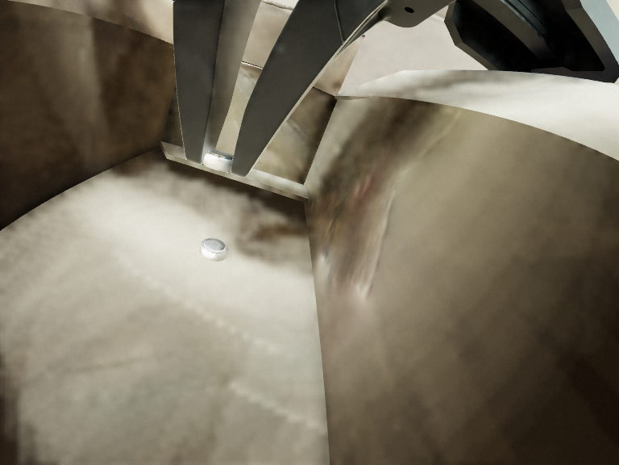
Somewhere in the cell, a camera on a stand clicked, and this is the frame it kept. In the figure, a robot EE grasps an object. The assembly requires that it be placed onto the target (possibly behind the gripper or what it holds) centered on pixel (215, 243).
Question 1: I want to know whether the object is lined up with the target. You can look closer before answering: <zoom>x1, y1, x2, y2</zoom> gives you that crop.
<zoom>110, 120, 290, 300</zoom>
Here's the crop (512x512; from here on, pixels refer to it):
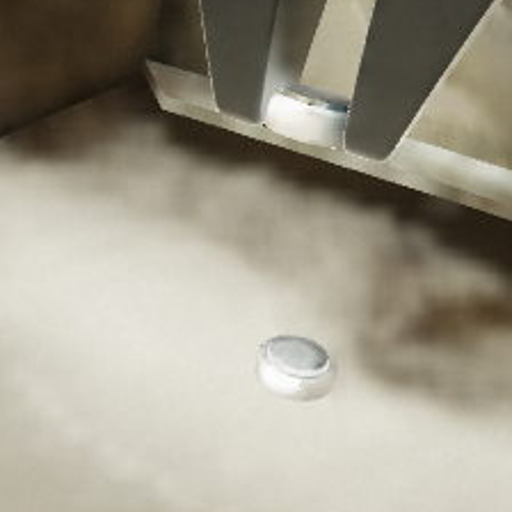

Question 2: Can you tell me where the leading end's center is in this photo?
[310, 133]

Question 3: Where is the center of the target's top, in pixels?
[299, 350]

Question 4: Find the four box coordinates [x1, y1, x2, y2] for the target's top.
[260, 328, 338, 374]

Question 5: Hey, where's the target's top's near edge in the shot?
[295, 373]

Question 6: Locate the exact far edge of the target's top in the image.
[303, 330]

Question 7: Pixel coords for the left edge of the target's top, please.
[260, 342]

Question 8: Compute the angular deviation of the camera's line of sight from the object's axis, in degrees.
78.3°

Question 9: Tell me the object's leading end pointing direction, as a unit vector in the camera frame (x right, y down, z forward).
[-0.34, 0.88, 0.33]

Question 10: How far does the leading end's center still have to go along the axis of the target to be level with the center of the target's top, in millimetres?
24.6 mm

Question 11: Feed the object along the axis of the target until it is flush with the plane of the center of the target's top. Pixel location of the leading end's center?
[258, 369]

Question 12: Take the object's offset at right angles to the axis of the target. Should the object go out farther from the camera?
Yes

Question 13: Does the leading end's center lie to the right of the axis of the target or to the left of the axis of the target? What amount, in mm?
Left, 3.8 mm

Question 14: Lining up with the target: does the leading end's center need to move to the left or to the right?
Right

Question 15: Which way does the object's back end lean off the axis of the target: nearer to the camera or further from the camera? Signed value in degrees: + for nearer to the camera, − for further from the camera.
-4.8

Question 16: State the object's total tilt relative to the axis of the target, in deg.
4.8°

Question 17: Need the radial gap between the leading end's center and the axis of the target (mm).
6.3 mm
